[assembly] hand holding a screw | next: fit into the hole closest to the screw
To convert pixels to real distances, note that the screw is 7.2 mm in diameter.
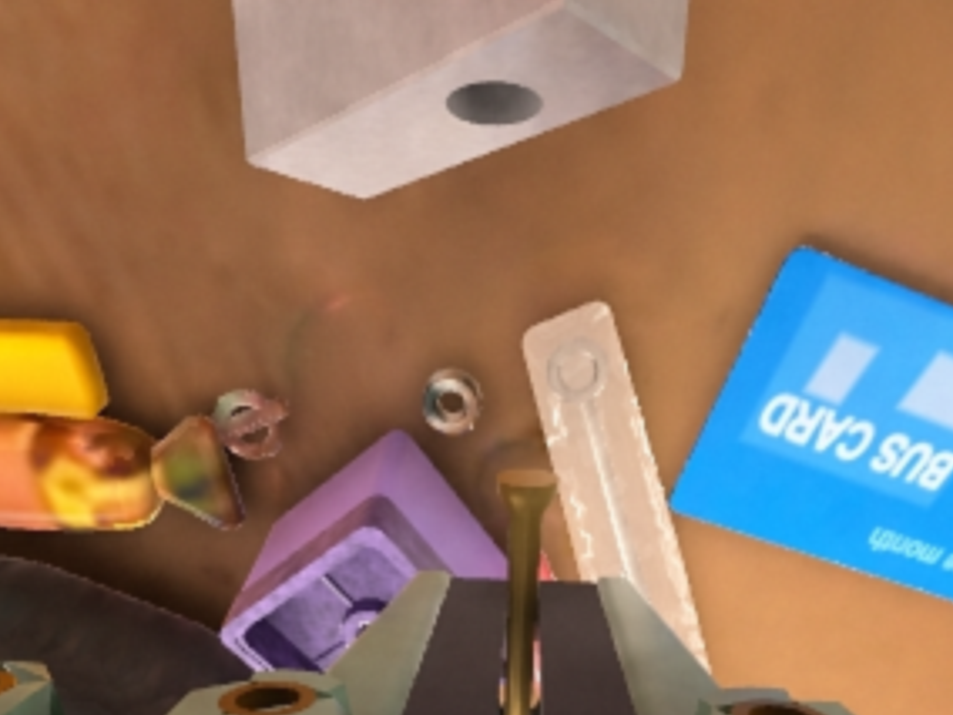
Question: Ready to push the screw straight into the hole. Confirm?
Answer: No. Tilt the screw's rear end 15.7° nearer to the camera, pivoting on its leading end. Move the screw 4.4 mm to the left and 3.1 mm further from the camera. Then guide it straight in.

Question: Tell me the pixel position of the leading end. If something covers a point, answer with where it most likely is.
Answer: (527, 477)

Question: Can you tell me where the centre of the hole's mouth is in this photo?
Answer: (494, 104)

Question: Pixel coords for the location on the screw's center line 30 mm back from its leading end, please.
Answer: (517, 701)

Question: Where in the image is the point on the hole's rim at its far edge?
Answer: (495, 125)

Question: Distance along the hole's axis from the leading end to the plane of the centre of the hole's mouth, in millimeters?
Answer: 35.1 mm

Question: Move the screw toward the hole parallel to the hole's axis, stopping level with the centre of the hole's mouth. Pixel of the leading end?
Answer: (538, 90)
